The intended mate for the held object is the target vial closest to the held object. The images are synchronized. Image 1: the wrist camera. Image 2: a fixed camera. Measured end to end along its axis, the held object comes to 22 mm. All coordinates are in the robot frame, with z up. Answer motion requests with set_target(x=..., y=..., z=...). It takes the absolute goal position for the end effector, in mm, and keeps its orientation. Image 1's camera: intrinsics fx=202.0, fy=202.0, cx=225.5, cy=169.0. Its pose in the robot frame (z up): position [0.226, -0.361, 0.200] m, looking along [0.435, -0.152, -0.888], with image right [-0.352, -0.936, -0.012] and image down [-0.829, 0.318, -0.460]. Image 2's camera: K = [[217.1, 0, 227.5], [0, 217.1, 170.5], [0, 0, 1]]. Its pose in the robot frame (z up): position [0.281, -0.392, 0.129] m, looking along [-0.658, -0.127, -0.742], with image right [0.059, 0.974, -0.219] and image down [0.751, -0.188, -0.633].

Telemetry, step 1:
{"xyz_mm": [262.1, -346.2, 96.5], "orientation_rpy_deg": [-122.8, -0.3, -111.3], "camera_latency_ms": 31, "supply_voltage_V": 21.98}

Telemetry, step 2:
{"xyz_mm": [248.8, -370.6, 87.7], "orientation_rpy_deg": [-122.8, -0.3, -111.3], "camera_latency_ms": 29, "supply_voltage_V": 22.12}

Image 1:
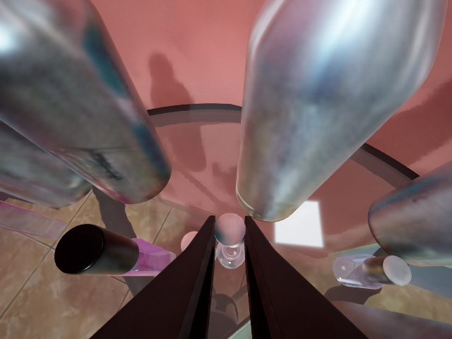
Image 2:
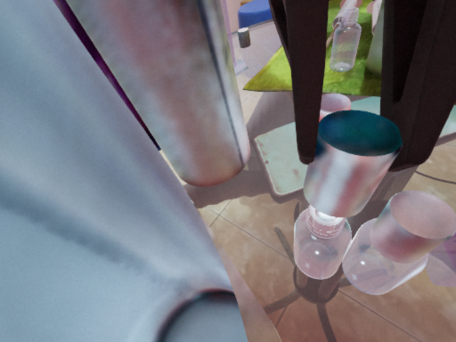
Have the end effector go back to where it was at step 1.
set_target(x=262.1, y=-346.2, z=96.5)
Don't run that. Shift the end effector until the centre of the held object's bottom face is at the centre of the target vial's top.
set_target(x=242.9, y=-367.9, z=65.6)
